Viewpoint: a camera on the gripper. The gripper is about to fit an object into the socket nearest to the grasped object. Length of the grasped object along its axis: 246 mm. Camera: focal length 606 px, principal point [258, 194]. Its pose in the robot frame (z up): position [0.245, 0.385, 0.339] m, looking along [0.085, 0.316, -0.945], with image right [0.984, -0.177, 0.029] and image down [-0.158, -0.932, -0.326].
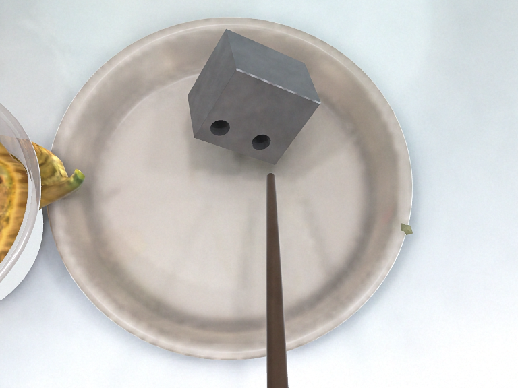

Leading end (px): [270, 175]
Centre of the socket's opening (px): [261, 142]
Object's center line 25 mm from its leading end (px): [271, 205]
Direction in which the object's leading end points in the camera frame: [0.00, -0.56, 0.83]
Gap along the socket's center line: 22 mm
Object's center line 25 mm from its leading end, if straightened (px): [281, 213]
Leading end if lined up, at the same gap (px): [269, 172]
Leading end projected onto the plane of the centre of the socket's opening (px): [262, 144]

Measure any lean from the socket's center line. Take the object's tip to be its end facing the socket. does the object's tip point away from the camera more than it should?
yes

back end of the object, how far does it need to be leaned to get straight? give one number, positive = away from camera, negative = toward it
+12°

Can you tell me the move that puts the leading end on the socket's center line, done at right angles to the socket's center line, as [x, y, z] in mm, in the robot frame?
[-0.6, 0.8, 1.5]

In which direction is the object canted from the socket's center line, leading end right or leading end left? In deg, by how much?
Right, 7°

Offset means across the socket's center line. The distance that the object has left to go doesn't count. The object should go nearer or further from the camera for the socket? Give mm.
Nearer, 2 mm.

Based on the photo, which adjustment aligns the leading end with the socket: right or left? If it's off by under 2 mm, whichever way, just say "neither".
neither

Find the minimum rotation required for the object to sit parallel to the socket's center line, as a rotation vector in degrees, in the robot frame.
[11, 4, 8]

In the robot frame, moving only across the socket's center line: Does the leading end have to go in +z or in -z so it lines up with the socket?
+z
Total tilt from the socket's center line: 14°
